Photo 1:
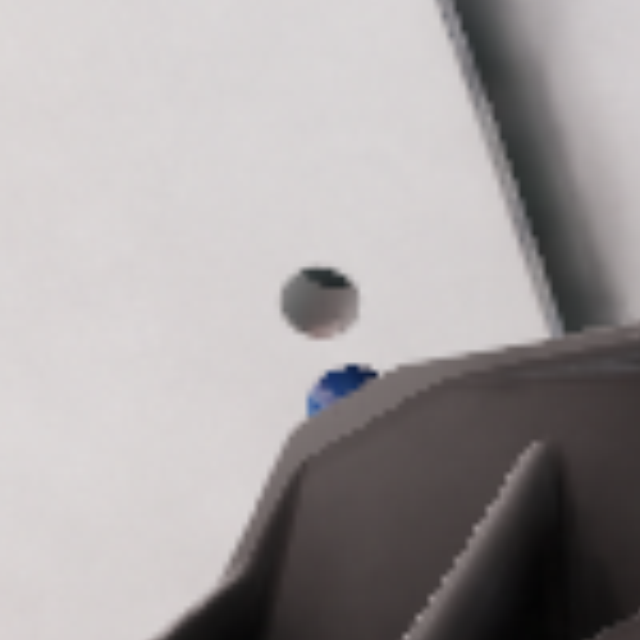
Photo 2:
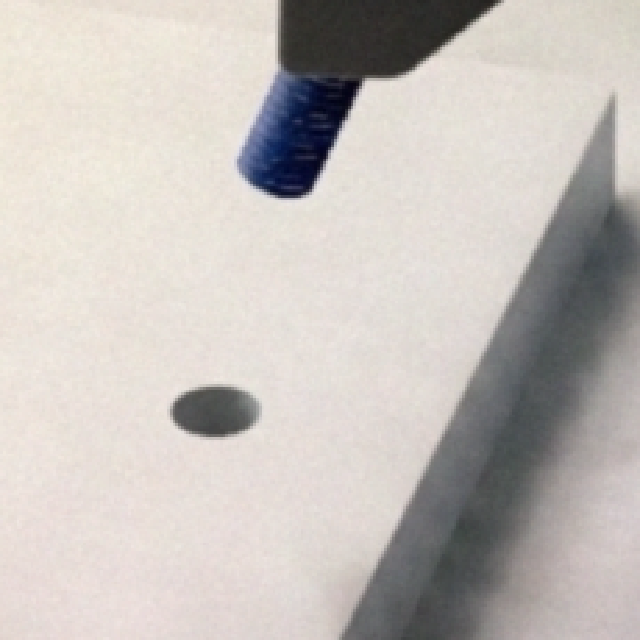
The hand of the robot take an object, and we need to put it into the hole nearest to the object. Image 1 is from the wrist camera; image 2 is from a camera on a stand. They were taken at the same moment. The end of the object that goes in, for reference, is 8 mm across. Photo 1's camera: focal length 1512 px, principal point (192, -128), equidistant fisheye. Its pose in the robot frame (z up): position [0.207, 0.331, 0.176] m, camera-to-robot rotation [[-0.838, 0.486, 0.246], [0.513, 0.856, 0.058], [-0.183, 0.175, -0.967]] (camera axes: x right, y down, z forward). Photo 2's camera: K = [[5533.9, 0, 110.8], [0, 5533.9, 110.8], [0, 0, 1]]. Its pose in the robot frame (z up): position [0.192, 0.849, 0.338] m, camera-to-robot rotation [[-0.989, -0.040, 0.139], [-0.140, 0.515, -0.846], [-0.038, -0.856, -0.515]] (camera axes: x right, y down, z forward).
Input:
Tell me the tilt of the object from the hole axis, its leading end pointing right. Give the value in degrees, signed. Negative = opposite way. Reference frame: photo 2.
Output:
-22.5
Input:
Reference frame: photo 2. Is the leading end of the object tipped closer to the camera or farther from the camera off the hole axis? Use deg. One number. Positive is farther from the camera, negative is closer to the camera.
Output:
2.3
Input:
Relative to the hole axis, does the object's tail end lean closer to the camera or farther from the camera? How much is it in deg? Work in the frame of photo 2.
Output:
2.3° closer
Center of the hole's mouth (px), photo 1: (320, 303)
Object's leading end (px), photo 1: (348, 403)
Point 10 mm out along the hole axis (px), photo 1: (311, 344)
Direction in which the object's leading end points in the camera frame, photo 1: [-0.14, 0.04, 0.99]
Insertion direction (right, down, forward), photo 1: [0.18, -0.17, 0.97]
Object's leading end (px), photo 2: (274, 175)
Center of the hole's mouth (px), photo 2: (216, 410)
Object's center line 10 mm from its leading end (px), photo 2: (311, 95)
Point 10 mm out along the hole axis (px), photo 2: (213, 328)
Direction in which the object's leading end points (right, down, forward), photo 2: [-0.35, 0.78, 0.52]
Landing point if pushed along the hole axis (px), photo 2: (281, 412)
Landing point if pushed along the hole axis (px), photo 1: (370, 277)
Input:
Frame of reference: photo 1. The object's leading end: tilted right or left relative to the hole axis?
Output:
Left
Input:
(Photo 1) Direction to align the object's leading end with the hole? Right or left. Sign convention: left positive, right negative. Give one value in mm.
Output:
4.9
